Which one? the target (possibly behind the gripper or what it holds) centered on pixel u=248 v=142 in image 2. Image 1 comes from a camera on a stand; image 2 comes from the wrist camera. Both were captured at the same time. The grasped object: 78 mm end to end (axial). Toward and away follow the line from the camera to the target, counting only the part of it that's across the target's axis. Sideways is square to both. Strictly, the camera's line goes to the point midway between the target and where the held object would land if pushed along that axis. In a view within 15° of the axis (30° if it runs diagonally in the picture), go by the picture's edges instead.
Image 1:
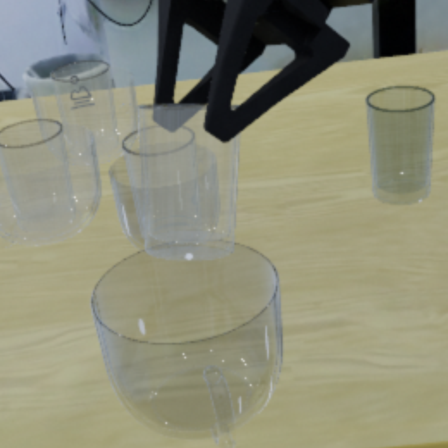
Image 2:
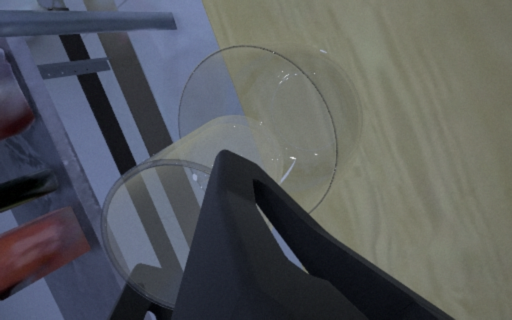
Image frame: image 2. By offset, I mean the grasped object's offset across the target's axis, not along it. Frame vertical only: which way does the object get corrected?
Toward the top
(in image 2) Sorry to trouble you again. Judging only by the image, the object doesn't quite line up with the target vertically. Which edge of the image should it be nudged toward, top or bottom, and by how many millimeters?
Top, 6 mm
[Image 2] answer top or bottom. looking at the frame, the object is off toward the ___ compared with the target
bottom
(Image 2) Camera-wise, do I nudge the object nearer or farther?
farther
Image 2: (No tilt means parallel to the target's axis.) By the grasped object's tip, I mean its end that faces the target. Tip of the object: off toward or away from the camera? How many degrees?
Away, 19°
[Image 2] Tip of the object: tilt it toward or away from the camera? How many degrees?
Toward, 19°
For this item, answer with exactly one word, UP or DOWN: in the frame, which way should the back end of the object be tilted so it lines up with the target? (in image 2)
UP
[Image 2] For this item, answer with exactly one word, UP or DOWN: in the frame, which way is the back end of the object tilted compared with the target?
DOWN
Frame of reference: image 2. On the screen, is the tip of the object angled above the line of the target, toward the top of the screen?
Yes
